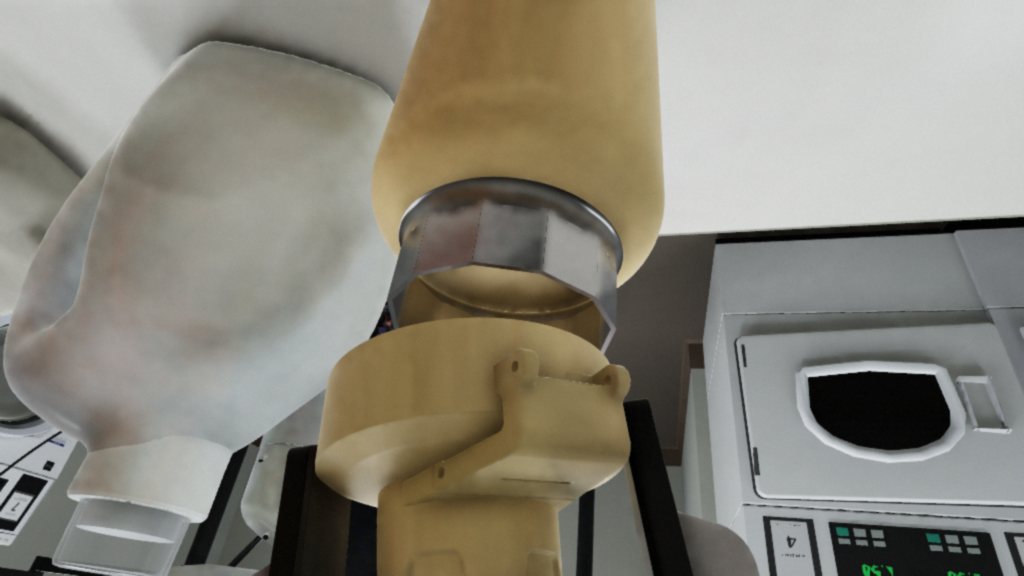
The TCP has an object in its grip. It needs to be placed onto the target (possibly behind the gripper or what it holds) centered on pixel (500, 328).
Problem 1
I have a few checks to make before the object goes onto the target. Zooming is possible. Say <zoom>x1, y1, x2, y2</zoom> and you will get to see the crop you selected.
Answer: <zoom>260, 76, 760, 576</zoom>
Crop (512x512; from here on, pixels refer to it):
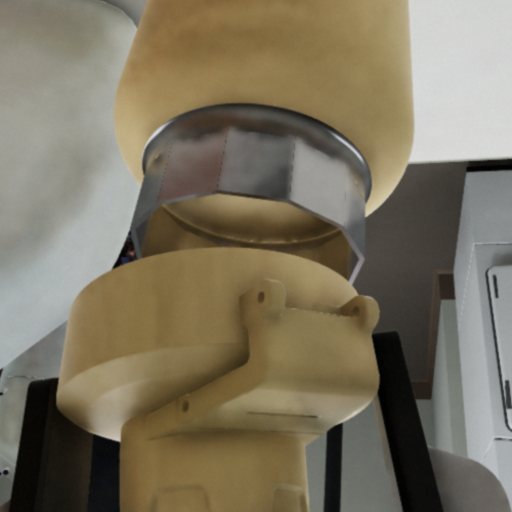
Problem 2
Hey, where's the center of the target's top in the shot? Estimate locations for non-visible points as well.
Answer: [246, 258]
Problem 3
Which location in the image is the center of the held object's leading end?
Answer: [218, 324]
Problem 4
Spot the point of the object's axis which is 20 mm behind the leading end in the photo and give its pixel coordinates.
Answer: [219, 407]
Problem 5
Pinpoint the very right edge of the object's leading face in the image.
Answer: [358, 323]
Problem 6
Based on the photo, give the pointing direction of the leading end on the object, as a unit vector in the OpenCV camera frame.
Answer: [-0.06, -0.81, 0.58]
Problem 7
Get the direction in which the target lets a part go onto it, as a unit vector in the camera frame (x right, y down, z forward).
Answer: [0.11, -0.84, 0.53]
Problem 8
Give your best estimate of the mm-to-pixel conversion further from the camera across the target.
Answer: 1.7
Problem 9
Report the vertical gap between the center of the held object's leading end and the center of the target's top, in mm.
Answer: 22
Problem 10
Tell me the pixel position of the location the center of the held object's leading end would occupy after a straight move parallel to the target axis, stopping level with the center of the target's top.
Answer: [230, 246]
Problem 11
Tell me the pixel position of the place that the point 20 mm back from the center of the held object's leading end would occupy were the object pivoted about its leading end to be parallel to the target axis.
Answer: [205, 408]
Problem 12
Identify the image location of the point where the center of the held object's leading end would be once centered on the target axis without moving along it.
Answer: [235, 334]
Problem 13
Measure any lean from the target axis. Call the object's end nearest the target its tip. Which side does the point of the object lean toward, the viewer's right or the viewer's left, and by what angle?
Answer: The viewer's left, 9°
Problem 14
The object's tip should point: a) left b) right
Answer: b
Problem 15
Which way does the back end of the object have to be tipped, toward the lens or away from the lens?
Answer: Away from the lens
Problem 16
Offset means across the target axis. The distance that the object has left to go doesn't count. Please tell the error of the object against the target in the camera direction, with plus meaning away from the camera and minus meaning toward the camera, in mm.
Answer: -5 mm
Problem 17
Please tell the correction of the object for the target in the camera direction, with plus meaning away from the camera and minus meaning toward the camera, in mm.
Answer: +5 mm
